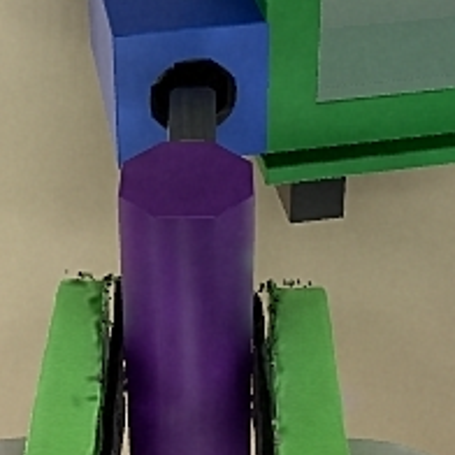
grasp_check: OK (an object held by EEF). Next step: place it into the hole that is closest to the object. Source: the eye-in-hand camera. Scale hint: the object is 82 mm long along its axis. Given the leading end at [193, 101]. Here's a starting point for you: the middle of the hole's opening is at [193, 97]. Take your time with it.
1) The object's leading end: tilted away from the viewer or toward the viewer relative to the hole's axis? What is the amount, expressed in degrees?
Away, 3.9°

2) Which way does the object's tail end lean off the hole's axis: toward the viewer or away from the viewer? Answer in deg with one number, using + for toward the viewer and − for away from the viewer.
3.9

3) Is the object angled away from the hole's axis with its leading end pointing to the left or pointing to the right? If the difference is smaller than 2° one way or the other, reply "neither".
Right

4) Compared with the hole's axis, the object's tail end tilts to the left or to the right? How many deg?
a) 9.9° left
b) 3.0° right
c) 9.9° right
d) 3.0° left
a
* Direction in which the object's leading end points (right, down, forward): [0.00, -0.46, 0.89]
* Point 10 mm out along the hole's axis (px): [203, 127]
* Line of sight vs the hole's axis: 32.8°
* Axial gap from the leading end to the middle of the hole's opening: 1 mm
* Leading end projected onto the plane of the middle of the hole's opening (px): [192, 98]
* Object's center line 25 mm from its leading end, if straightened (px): [220, 181]
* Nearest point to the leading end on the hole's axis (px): [194, 100]
